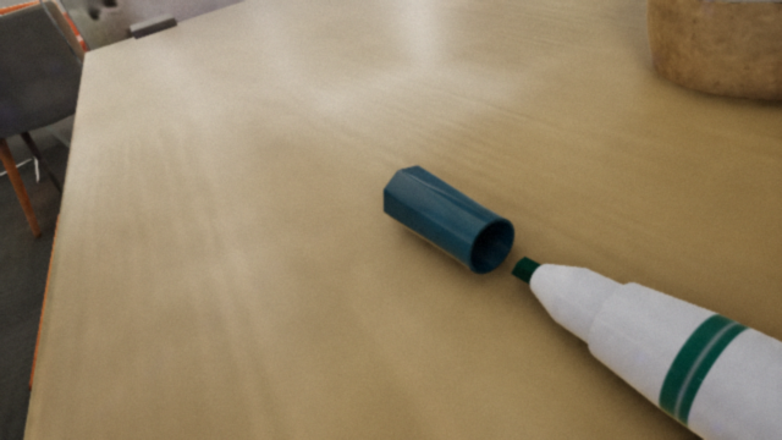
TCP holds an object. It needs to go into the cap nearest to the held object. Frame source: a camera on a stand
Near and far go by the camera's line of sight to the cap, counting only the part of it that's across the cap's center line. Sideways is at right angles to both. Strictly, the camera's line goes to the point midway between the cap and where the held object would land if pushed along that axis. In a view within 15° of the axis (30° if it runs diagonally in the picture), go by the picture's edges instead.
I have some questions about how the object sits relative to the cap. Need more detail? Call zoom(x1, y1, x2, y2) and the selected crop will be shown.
zoom(470, 210, 660, 400)
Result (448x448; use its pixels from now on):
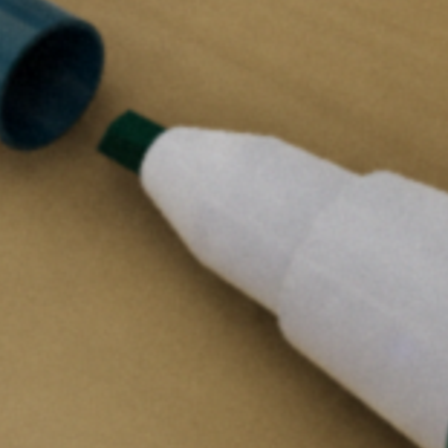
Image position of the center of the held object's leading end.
[102, 131]
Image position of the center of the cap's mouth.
[51, 86]
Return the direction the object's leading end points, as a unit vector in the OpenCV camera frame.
[-0.53, -0.35, 0.77]
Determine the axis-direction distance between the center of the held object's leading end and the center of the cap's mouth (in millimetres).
6.2 mm
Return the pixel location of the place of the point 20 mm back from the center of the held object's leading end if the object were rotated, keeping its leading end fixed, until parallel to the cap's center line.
[287, 248]
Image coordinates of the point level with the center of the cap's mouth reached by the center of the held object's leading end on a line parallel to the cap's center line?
[56, 101]
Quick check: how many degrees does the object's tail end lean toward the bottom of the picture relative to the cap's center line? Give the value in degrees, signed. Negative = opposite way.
-2
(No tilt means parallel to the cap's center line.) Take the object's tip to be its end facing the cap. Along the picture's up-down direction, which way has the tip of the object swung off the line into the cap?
Downward
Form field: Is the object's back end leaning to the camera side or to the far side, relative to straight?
The back end leans 2° to the camera side.
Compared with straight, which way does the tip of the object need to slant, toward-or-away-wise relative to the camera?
Toward the camera
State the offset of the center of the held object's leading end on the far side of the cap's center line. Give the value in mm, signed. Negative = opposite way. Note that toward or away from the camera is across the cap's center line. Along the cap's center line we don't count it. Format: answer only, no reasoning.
1.9
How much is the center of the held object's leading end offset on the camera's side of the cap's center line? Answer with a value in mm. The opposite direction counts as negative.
-1.9
